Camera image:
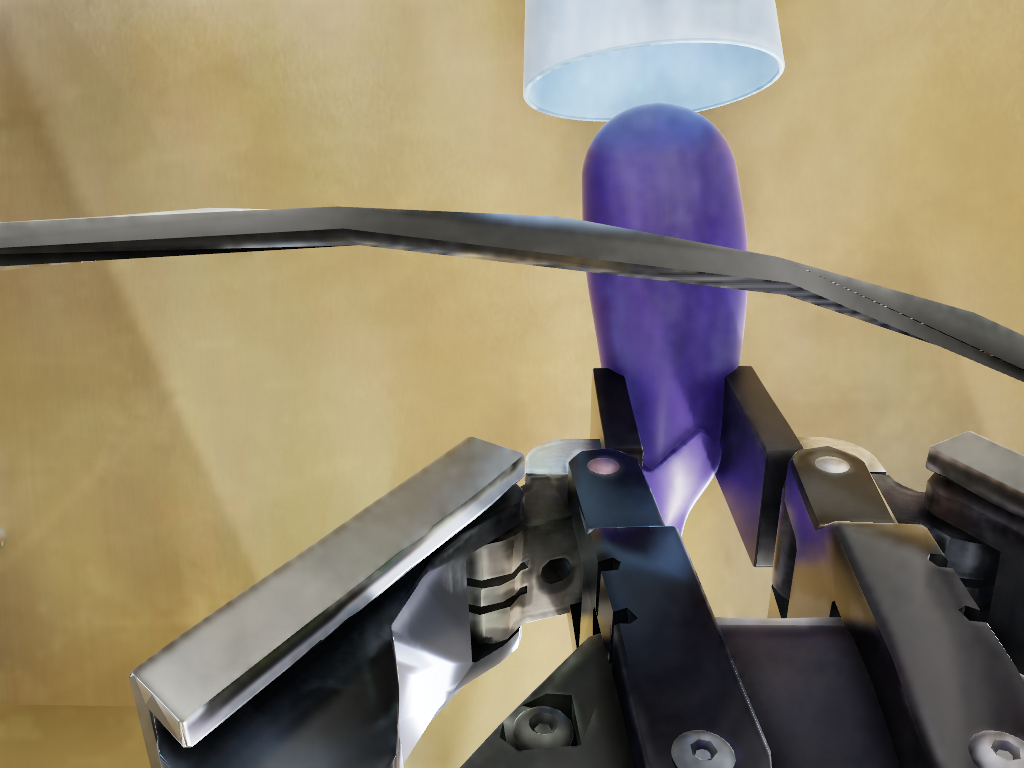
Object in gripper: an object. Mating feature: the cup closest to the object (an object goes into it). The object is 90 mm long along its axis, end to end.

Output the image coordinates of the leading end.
[651, 106]
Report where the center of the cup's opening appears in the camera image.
[651, 86]
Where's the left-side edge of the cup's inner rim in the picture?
[529, 100]
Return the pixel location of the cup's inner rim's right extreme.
[778, 72]
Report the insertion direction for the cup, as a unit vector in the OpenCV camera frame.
[-0.06, -1.00, -0.04]
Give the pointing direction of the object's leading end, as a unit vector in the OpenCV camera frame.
[-0.07, -1.00, 0.03]
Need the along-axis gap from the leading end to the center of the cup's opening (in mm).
1.8
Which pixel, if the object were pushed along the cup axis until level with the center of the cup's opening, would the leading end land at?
[650, 97]
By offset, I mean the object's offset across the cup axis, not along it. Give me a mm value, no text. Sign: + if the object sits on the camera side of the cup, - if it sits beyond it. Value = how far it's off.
-7.0
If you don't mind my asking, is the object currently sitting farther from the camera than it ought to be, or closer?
farther
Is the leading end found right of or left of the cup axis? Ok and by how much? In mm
0.2 mm left
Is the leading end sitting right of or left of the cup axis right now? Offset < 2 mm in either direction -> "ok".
ok
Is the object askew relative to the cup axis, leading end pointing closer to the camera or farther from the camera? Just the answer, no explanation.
farther
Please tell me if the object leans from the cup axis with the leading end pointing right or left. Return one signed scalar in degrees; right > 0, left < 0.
-1
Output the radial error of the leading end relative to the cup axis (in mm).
7.0
